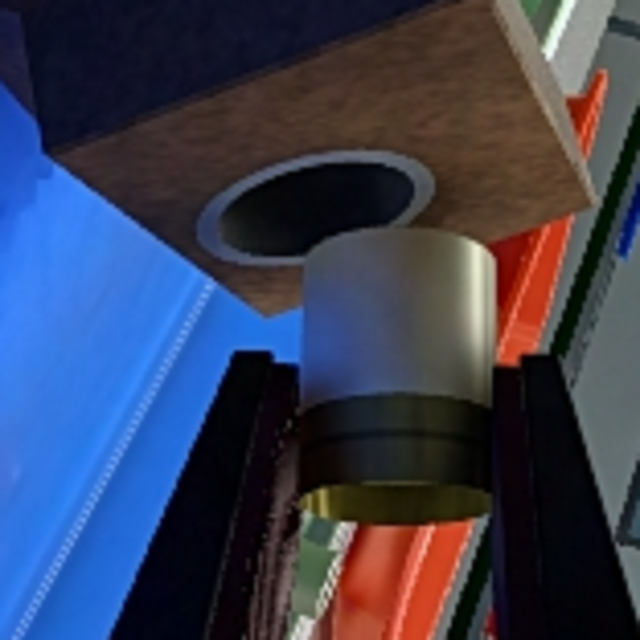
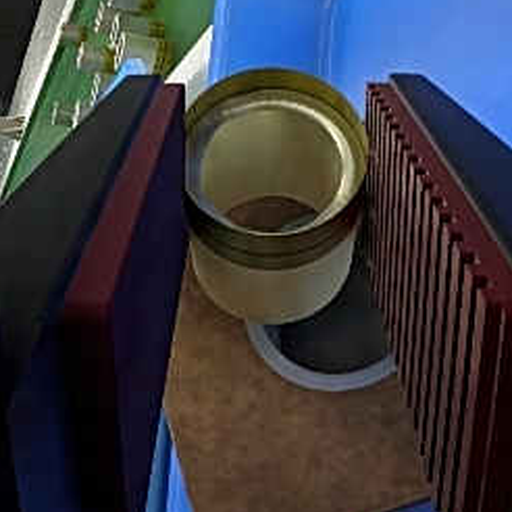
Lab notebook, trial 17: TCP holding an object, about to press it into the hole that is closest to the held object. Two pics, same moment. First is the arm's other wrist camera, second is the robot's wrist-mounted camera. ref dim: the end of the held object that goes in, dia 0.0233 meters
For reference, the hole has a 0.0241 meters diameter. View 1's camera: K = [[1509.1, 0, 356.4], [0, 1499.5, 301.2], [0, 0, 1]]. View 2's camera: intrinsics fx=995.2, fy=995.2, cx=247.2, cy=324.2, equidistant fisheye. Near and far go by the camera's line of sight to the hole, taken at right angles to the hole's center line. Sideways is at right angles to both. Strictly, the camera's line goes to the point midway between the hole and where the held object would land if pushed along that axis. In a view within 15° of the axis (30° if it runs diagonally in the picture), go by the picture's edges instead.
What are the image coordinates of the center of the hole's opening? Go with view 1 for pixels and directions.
(316, 211)
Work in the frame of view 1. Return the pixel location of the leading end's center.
(399, 262)
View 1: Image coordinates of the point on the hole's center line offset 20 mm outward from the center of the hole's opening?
(352, 365)
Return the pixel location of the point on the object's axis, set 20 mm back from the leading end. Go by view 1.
(399, 420)
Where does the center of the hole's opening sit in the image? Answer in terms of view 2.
(338, 295)
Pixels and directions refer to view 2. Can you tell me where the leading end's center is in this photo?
(271, 249)
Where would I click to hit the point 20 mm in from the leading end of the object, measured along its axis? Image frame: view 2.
(271, 186)
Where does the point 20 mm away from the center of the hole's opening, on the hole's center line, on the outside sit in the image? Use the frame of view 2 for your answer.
(312, 243)
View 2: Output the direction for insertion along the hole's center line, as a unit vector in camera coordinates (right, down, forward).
[0.25, 0.31, 0.92]
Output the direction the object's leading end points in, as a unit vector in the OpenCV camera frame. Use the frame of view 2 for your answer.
[0.02, 0.34, 0.94]
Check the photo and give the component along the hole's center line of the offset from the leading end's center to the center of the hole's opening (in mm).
6.5 mm
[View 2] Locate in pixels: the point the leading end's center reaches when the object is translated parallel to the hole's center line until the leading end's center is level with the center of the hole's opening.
(281, 266)
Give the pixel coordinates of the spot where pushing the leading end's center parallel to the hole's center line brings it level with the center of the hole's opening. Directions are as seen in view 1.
(387, 215)
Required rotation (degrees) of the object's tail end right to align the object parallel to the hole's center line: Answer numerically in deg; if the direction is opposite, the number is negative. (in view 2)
-12
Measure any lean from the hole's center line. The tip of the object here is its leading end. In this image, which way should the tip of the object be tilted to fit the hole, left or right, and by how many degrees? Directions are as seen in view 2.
Right, 12 degrees
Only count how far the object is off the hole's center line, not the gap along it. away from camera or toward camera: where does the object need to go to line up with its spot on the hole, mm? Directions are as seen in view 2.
toward camera, 8.6 mm
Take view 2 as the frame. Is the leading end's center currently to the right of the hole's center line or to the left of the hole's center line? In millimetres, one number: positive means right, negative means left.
-5.3
